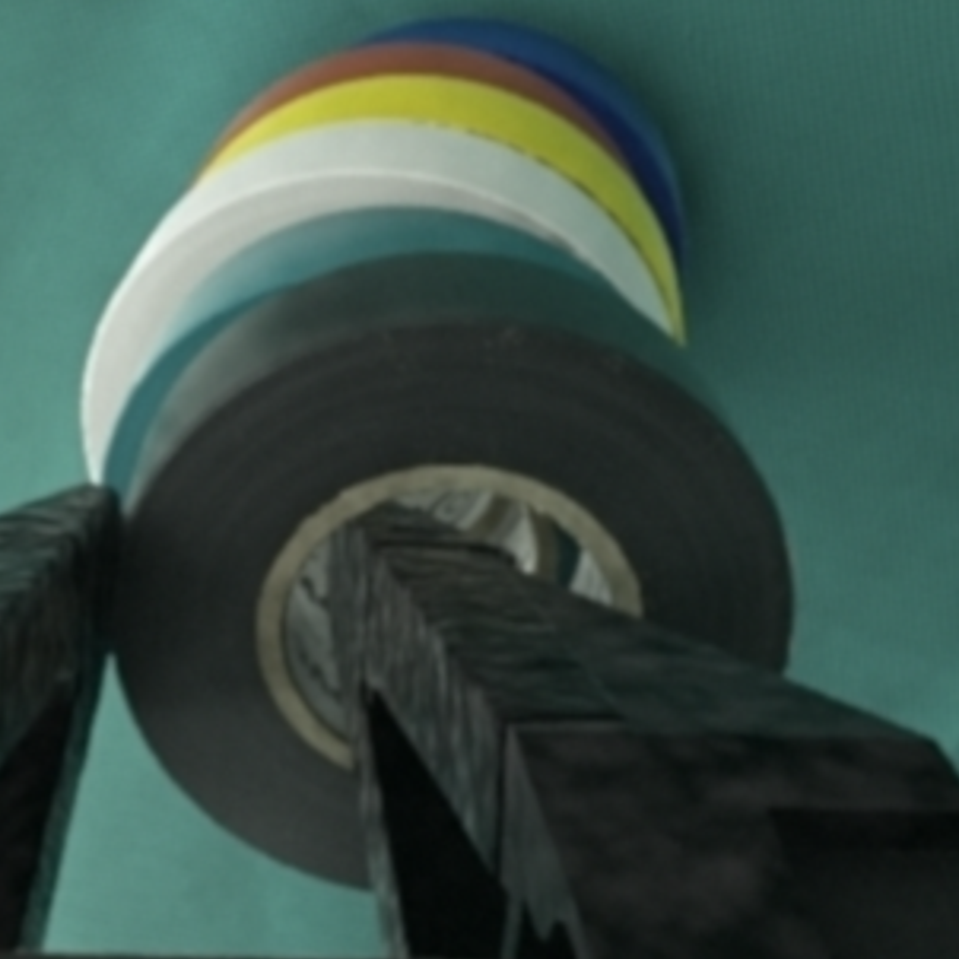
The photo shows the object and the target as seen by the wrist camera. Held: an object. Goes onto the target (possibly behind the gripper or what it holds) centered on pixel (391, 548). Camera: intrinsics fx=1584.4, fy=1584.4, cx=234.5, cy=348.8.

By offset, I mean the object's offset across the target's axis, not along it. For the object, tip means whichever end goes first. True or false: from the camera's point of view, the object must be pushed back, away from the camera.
True

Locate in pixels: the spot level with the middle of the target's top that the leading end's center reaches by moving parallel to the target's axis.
(441, 503)

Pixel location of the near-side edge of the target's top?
(438, 269)

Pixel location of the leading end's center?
(435, 539)

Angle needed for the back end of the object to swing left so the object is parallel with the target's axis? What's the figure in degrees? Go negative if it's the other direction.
8

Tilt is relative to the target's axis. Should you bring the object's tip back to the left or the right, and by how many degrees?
The right, 8°

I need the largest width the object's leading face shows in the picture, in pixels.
620 px

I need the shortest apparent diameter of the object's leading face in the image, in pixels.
538 px

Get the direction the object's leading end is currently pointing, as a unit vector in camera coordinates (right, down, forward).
[0.05, -0.39, 0.92]

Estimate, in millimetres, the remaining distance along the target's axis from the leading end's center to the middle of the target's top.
7.3 mm

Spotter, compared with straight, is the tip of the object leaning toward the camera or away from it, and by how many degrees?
Away from the camera, 5°

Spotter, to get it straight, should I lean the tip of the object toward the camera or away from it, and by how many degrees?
Toward the camera, 5°

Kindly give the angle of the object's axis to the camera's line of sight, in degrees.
30 deg
